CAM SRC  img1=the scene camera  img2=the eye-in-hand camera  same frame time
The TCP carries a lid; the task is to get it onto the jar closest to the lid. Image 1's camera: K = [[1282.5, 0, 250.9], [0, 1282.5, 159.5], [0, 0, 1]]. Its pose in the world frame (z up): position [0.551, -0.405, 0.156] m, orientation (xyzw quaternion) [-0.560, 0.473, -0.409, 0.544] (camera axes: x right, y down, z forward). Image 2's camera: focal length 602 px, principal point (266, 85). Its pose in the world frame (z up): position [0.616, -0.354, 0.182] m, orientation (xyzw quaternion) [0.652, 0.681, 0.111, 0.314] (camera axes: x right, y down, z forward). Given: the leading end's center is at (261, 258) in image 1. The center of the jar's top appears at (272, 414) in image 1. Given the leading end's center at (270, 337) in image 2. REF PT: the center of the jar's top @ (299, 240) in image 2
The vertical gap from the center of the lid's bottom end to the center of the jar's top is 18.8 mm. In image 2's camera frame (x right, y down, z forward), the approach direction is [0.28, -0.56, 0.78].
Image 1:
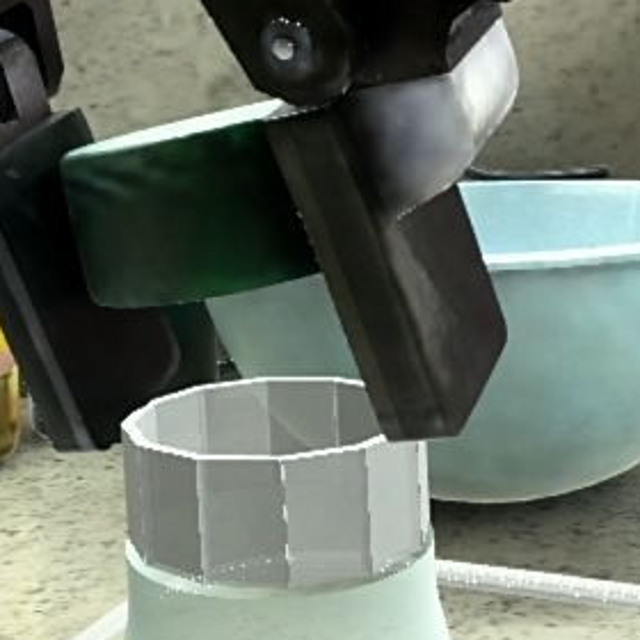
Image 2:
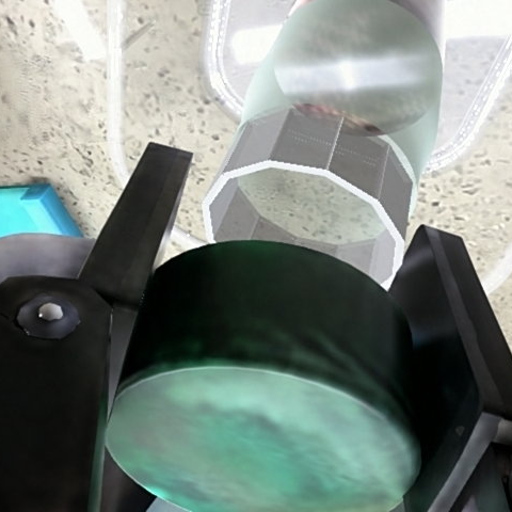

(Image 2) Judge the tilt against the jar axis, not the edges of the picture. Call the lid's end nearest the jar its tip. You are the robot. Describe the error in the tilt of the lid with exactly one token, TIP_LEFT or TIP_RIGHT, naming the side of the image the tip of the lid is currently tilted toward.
TIP_LEFT
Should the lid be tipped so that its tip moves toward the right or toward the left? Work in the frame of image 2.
Its tip should move toward the right.
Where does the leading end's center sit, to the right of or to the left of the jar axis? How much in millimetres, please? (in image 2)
Right, 0.2 mm
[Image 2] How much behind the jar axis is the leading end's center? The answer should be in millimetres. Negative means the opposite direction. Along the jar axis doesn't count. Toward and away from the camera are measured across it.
-0.2
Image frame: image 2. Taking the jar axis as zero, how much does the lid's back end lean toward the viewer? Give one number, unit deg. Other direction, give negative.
4.8
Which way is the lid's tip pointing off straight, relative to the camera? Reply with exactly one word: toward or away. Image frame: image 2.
away
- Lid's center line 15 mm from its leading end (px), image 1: (232, 135)
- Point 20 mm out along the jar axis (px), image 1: (263, 248)
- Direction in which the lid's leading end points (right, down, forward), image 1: [0.23, 0.97, 0.08]
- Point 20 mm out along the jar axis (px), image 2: (266, 344)
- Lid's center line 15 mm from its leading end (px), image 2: (256, 441)
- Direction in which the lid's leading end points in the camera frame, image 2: [0.12, -0.53, 0.84]
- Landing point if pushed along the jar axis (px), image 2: (300, 240)
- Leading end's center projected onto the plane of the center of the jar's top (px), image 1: (270, 414)
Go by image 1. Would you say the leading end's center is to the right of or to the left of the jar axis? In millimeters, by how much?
Left, 0.3 mm
